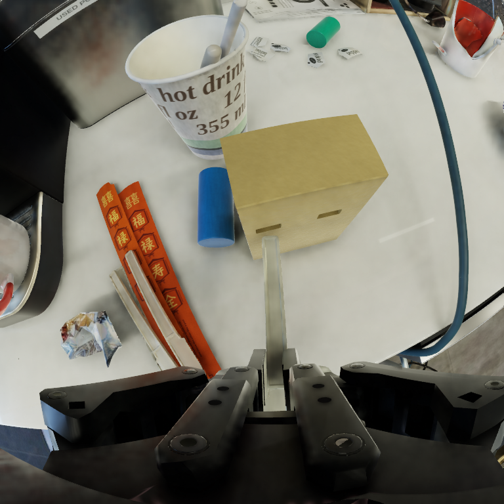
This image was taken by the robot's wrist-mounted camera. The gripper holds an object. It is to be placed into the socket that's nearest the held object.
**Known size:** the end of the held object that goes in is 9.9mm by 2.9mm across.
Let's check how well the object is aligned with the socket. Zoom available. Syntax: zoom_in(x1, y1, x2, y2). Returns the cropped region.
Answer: zoom_in(220, 210, 320, 310)
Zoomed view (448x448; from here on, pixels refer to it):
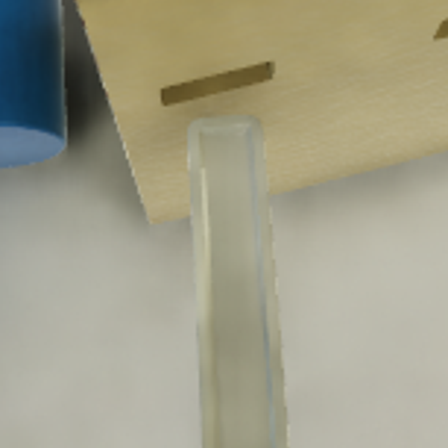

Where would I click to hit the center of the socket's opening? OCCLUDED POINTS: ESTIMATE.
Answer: (217, 83)

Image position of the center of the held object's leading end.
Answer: (224, 119)

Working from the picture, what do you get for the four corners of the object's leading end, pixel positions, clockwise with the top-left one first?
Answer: (186, 118), (262, 113), (262, 119), (187, 125)

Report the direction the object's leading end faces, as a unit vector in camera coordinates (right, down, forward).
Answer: [-0.05, -0.97, 0.23]

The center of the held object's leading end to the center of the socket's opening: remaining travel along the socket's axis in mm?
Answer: 3.1 mm

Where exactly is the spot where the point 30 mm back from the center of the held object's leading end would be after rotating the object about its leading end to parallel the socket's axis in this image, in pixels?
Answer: (285, 352)

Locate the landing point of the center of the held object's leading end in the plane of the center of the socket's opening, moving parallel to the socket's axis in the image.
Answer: (218, 95)

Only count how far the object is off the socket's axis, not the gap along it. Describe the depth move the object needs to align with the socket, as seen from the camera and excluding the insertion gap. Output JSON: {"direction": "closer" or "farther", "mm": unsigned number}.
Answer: {"direction": "closer", "mm": 4.8}

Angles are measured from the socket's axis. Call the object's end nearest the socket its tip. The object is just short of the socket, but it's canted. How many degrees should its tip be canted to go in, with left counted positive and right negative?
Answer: +11°

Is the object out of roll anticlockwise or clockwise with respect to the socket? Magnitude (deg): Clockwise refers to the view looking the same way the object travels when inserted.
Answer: anticlockwise, 1°
